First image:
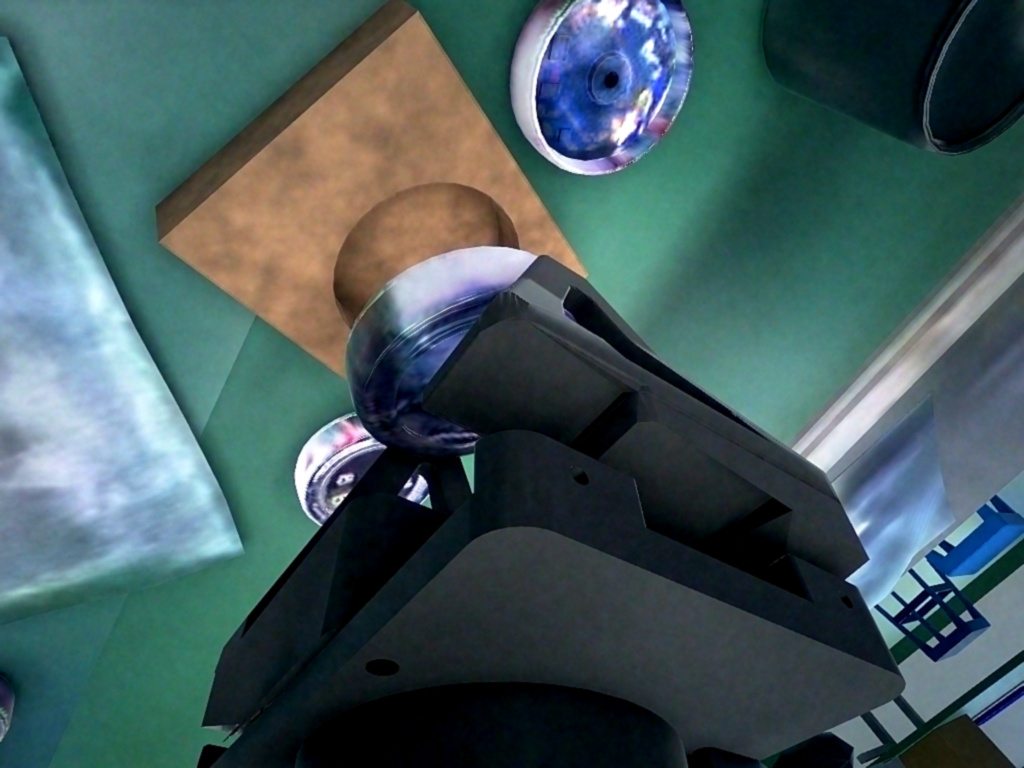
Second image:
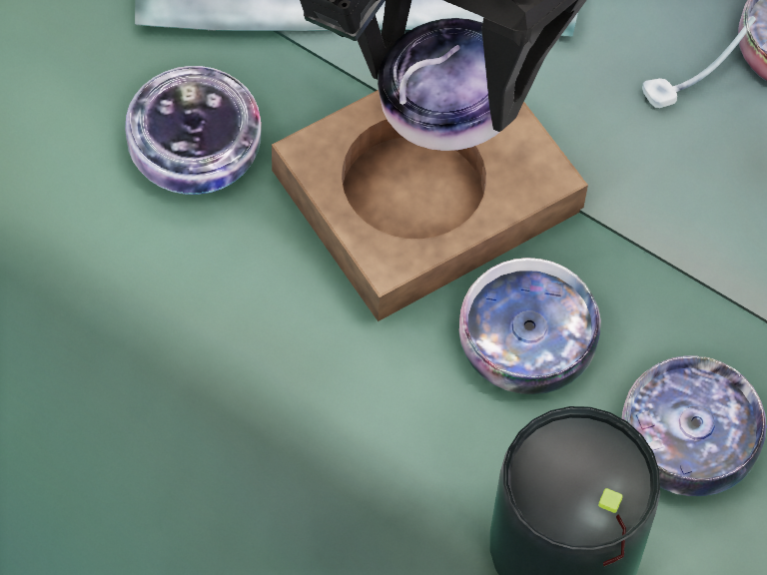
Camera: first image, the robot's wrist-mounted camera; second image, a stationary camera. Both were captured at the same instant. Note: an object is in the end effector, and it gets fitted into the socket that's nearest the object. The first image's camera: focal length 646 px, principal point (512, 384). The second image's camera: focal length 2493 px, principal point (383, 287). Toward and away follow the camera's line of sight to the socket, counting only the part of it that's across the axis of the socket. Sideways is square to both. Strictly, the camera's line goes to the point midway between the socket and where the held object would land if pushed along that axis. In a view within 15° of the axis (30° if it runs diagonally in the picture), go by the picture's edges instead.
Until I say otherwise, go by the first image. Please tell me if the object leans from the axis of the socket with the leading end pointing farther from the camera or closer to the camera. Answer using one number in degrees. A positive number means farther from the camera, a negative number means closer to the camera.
-6
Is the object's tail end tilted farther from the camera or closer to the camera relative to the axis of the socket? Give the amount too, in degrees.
6° farther
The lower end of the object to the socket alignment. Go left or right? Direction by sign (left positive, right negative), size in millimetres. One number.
-2.0
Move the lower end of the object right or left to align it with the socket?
right
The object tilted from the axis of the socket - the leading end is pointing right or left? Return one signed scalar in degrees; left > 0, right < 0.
-8
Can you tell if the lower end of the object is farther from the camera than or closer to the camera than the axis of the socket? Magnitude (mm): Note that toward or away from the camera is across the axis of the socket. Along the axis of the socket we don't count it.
17.3 mm closer
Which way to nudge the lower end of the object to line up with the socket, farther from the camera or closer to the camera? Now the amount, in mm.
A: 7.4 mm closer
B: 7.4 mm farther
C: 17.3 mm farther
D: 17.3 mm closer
C
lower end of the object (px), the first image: (464, 339)
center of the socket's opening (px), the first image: (431, 276)
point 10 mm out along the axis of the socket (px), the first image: (441, 291)
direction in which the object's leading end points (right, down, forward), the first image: [-0.32, -0.74, 0.59]
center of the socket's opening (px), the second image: (414, 176)
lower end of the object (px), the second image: (452, 95)
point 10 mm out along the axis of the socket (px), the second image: (414, 164)
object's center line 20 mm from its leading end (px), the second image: (447, 67)
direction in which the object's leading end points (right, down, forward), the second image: [0.13, 0.55, 0.82]
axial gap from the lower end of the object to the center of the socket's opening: 55.9 mm
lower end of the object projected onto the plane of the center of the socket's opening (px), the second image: (446, 160)
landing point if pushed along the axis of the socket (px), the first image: (402, 242)
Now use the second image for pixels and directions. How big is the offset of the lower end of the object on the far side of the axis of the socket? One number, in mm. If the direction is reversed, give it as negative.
9.9
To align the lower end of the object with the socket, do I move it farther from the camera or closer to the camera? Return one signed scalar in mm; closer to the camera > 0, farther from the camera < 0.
9.9
